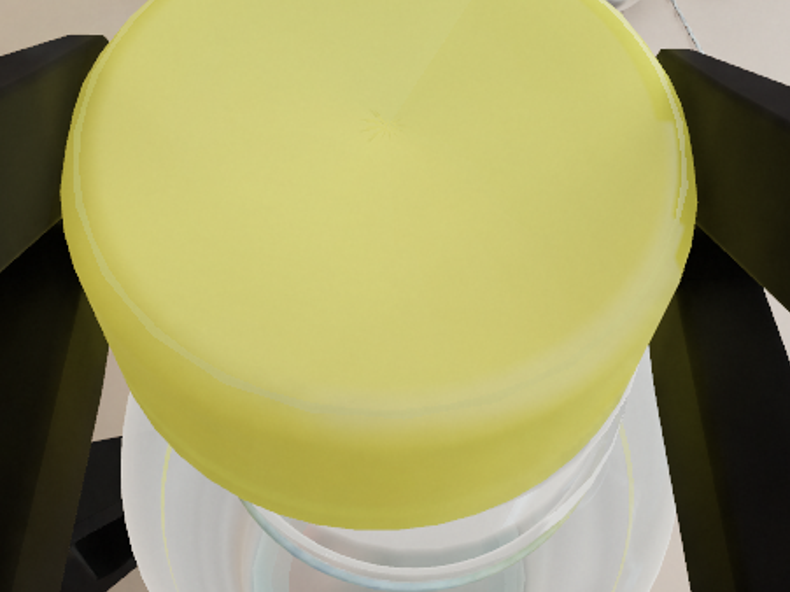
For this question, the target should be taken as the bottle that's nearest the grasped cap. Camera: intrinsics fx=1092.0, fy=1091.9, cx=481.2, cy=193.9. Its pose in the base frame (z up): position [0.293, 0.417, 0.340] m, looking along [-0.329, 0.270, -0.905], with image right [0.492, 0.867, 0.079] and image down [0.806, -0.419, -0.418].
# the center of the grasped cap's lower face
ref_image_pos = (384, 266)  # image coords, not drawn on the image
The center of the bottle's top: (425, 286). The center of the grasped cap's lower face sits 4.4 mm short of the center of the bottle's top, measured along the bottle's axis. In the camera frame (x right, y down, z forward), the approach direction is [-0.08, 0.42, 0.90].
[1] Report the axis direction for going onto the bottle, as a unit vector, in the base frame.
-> [0.00, 0.00, -1.00]
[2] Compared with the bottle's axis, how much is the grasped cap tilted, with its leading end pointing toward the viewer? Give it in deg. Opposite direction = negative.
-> 8
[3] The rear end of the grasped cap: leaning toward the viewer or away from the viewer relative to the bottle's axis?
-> away
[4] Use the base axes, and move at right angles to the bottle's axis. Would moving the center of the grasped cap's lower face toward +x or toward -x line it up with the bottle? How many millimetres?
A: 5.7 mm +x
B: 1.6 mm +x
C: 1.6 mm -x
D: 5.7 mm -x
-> B
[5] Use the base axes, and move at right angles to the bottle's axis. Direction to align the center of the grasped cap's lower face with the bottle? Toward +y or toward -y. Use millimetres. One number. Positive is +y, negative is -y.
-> 2.9
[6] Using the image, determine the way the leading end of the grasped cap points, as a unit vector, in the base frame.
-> [0.12, -0.08, -0.99]
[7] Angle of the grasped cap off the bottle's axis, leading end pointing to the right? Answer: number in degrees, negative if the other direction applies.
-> 0
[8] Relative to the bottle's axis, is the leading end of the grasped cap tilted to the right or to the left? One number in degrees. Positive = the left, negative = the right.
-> 0
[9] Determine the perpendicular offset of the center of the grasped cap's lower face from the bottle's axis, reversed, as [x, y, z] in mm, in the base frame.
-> [1.6, 2.9, 0.0]
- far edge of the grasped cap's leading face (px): (396, 61)
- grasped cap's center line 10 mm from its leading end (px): (386, 196)
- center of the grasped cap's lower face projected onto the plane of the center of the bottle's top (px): (384, 285)
